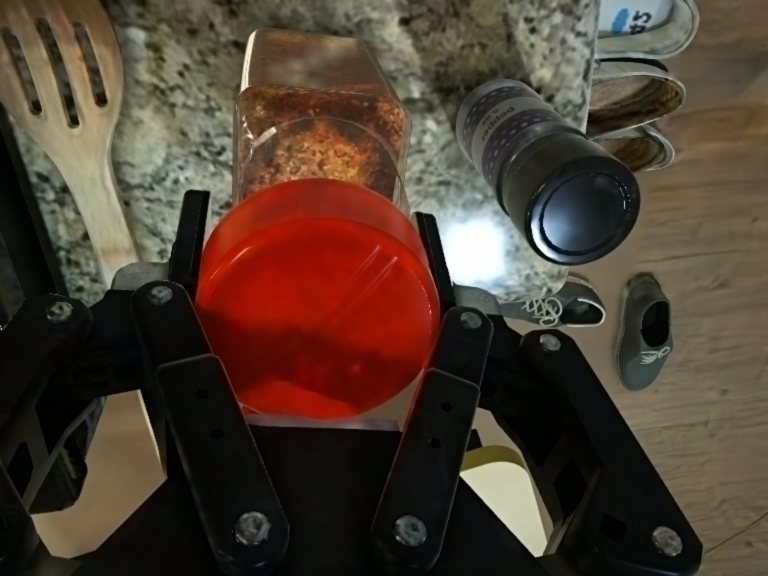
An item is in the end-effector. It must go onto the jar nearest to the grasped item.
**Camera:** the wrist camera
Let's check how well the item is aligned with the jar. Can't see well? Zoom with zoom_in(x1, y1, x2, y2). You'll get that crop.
zoom_in(110, 50, 480, 420)
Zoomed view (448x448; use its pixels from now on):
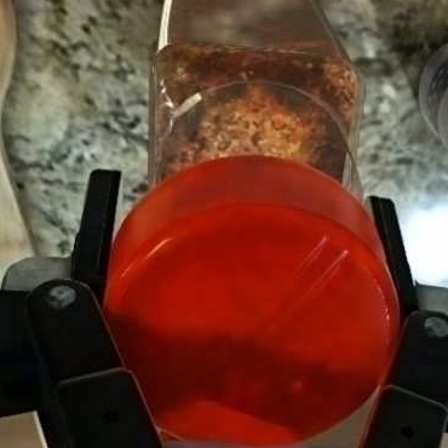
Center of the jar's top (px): [260, 214]
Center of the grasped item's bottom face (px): [249, 281]
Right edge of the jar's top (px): [365, 204]
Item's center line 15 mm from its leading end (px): [252, 322]
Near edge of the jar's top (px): [251, 111]
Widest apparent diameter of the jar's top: 211 px
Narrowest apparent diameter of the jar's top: 190 px
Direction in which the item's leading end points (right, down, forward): [-0.13, -0.53, 0.84]
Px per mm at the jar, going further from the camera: 3.7
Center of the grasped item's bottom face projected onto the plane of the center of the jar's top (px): [243, 215]
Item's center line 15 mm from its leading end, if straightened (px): [252, 321]
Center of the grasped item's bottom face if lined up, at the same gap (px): [268, 279]

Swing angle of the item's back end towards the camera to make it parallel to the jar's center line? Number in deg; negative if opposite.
1

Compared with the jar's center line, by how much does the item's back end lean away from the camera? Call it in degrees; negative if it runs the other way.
1

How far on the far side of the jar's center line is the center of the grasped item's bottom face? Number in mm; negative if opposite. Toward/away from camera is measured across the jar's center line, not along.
0.1

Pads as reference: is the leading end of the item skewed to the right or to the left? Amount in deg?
0 degrees

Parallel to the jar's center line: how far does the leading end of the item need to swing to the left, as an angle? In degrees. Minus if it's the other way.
0
